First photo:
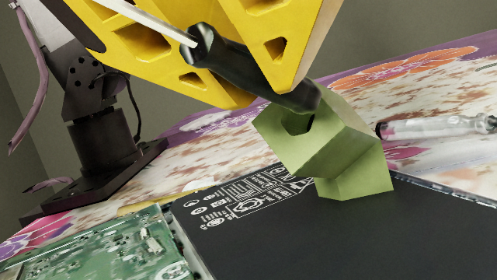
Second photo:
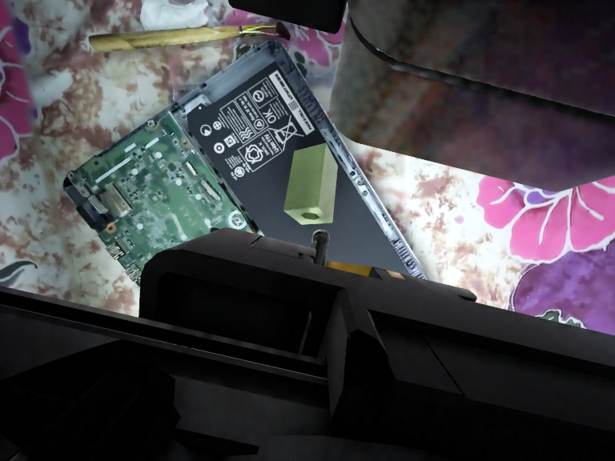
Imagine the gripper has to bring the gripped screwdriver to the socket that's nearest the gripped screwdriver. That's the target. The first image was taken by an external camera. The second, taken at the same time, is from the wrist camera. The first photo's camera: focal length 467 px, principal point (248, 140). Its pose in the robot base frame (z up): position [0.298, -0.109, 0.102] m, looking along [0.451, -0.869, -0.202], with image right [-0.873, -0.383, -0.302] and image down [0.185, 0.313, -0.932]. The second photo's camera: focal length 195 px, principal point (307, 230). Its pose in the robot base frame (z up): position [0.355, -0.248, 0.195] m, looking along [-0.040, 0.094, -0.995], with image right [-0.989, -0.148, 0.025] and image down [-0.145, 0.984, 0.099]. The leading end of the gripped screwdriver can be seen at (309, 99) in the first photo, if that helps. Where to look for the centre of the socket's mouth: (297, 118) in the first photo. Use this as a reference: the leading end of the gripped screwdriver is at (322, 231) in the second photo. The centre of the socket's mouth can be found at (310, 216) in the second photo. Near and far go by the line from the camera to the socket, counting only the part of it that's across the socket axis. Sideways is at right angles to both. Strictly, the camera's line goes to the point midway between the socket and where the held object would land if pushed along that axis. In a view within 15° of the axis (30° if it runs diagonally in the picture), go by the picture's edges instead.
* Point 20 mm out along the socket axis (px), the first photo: (270, 108)
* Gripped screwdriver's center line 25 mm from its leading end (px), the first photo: (263, 76)
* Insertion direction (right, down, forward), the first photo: [0.47, 0.09, 0.88]
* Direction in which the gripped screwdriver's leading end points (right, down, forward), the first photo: [0.56, 0.16, 0.81]
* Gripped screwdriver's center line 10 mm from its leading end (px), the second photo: (319, 247)
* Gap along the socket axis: 9.6 mm
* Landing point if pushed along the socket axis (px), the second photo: (323, 216)
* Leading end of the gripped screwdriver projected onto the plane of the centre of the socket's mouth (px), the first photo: (320, 104)

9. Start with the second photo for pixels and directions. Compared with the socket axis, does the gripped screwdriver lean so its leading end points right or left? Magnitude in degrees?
5° right

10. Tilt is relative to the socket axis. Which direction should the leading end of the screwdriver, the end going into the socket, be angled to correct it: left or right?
left

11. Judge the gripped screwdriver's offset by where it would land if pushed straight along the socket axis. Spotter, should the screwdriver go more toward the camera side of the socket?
No

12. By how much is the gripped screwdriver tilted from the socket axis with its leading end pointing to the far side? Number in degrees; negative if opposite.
+6

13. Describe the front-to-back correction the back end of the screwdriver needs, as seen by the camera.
Leaning away from the camera

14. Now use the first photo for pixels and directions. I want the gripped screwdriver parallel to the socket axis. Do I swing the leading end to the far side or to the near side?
Far side

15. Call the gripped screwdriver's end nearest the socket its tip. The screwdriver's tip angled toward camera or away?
toward
